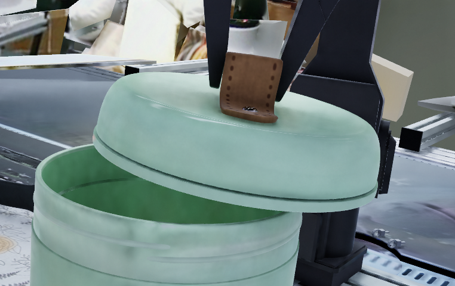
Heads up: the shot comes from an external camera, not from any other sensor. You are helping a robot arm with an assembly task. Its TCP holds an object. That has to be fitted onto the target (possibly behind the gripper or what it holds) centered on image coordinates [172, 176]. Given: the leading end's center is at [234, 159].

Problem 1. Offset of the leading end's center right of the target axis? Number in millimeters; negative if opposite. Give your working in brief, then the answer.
Leading end at [234, 159], target at [172, 176]
Gap along the axis ≈ 8.3 mm
Pushed straight on, it lands at [232, 179]
Its miss has a component of 60.1 px right
Scale that way ≈ 2.53 px/mm
Offset = 60.1 / 2.53 = 23.8 mm
=> 23.8
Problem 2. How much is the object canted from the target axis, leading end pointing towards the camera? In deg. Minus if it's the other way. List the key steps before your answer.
If it were straight, the object would be seen about 74° from end-on
It's seen about 75° from end-on
Its rear end leans 75 - 74 = 1° away from the camera, so its leading end points towards the camera
=> 1
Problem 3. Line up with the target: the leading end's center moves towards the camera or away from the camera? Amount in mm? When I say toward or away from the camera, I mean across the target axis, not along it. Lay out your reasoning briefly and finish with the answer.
Leading end at [234, 159], target at [172, 176]
Gap along the axis ≈ 8.3 mm
Pushed straight on, it lands at [232, 179]
Its miss has a component of 2.7 px away from the camera
Scale that way ≈ 0.75 px/mm
Offset = 2.7 / 0.75 = 3.6 mm
=> 3.6 mm towards
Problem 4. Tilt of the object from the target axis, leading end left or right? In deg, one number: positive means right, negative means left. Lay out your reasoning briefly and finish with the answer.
Leading end at [234, 159]
30 mm back along its center line: [249, 86]
If it were straight, that would be at [243, 85]
The difference has a component of 6.1 px right
At about 2.59 px/mm, that's 6.1 / 2.59 = 2.4 mm
Its rear end leans asin(2.4 / 30) = 5° that way, so its leading end points left
=> -5
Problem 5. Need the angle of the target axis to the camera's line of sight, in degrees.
73
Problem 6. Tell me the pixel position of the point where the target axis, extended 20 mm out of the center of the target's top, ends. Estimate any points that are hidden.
[177, 126]
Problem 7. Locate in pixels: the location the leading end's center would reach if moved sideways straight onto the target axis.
[174, 156]
